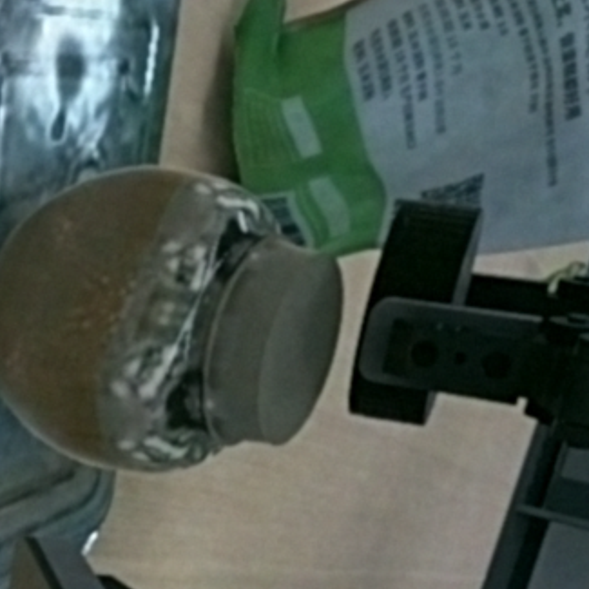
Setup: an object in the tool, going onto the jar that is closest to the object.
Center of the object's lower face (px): (378, 308)
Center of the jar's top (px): (302, 351)
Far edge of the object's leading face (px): (388, 312)
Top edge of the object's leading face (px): (406, 199)
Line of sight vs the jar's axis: 71 degrees
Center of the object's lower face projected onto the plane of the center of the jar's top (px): (352, 304)

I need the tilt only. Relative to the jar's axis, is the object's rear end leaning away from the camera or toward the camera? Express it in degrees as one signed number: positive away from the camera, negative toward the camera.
10

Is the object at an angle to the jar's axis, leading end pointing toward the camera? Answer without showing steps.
Yes

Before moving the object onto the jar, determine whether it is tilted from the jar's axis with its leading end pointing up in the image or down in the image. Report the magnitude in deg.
1 degree down

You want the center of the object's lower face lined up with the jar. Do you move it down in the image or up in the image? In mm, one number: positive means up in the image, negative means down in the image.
-15.3

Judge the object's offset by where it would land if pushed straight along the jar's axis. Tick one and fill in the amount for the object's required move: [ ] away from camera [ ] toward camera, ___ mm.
Toward camera, 30.8 mm

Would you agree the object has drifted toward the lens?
No
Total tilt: 10 degrees
